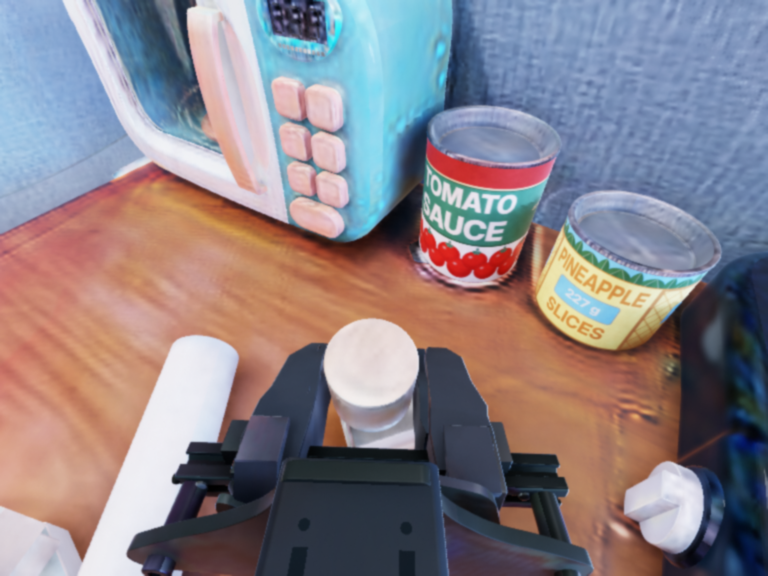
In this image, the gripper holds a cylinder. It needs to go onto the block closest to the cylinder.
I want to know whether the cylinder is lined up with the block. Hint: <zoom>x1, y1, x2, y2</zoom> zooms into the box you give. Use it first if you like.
<zoom>270, 320, 490, 540</zoom>
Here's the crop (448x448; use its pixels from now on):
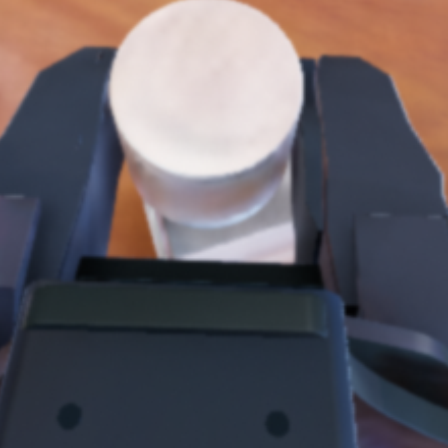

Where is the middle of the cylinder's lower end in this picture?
[207, 145]

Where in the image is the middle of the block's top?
[230, 161]

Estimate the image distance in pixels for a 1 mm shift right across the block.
5.2

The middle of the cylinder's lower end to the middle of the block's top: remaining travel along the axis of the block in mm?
7.3 mm

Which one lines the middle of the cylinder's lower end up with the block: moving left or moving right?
right

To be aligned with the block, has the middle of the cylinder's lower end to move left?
no

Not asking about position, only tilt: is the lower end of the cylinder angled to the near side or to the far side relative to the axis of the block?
far side
